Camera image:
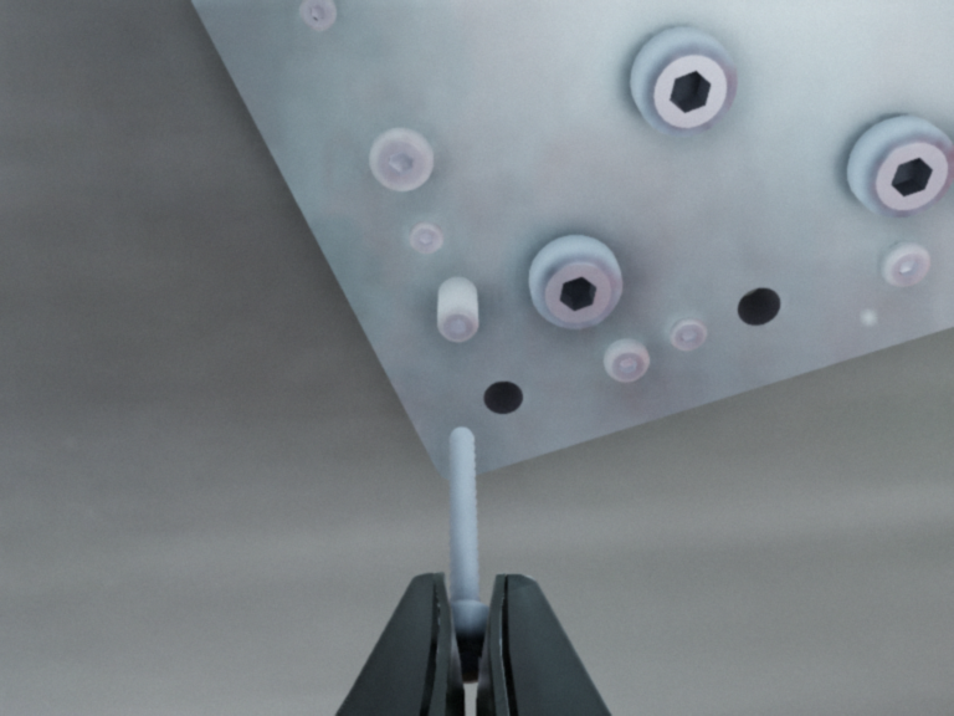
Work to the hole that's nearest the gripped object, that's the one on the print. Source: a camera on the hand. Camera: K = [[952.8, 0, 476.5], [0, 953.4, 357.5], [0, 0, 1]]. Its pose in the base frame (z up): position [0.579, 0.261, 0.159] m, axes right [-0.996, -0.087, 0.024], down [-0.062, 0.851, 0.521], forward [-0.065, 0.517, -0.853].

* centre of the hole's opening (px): [503, 397]
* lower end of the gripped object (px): [461, 435]
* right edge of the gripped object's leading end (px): [474, 434]
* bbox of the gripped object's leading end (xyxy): [448, 425, 474, 445]
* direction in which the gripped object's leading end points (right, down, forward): [-0.03, -0.51, 0.86]
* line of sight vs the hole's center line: 34°
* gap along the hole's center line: 14.3 mm
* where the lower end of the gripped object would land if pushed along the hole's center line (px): [460, 379]

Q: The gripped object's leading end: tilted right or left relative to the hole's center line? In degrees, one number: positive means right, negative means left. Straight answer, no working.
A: 0

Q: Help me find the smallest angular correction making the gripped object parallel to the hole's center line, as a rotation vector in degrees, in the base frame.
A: [-1, 0, 0]

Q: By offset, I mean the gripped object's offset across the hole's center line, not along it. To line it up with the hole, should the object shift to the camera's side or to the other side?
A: the other side

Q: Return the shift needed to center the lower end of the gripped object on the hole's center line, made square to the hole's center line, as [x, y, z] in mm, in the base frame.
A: [-6.7, 2.9, 0.0]

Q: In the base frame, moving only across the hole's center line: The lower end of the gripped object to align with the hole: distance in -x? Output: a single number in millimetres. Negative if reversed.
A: 6.7
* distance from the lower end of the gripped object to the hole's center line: 7.3 mm
